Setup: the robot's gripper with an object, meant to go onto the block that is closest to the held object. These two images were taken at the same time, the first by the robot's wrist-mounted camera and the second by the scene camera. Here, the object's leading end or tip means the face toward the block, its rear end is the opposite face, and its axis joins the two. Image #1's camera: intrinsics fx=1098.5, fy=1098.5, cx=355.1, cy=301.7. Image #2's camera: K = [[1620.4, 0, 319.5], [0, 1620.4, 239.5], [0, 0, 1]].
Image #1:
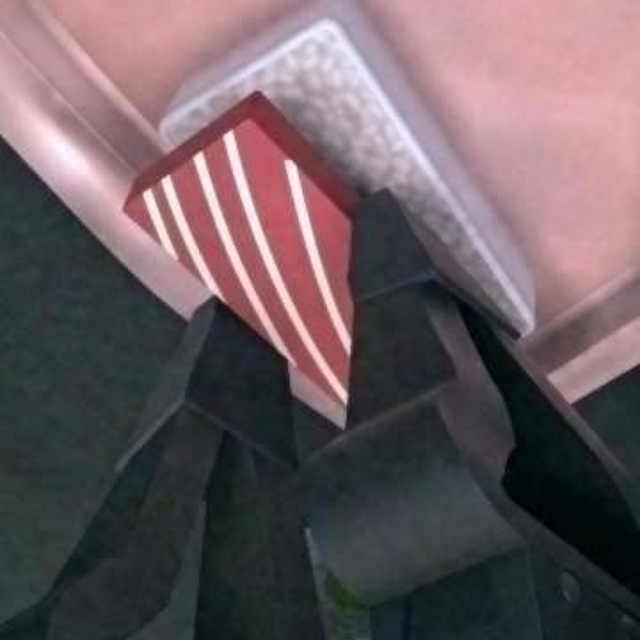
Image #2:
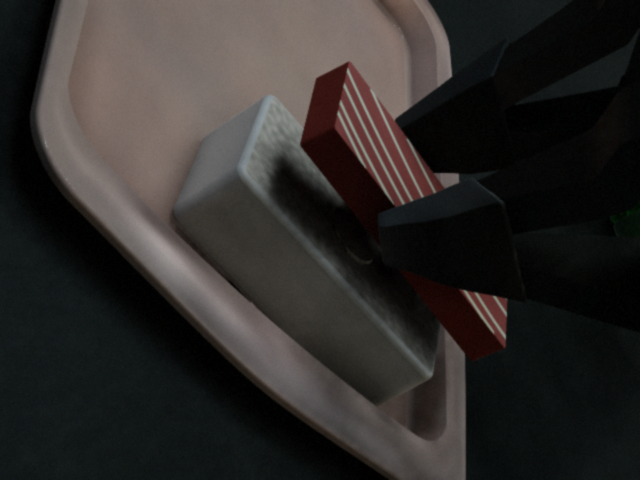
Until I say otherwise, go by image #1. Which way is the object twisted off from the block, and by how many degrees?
Counterclockwise, 6°

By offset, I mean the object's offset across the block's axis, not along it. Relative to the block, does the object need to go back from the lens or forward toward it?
Forward toward the lens, 2.7 mm.

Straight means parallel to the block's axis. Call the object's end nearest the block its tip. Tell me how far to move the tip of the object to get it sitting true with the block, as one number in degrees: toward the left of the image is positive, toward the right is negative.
-3°

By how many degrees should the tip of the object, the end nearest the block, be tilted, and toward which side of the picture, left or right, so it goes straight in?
3° to the right

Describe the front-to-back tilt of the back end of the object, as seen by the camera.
Leaning away from the camera

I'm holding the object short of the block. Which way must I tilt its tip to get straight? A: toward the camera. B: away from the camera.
B

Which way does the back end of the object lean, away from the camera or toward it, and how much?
Away from the camera, 6 degrees.
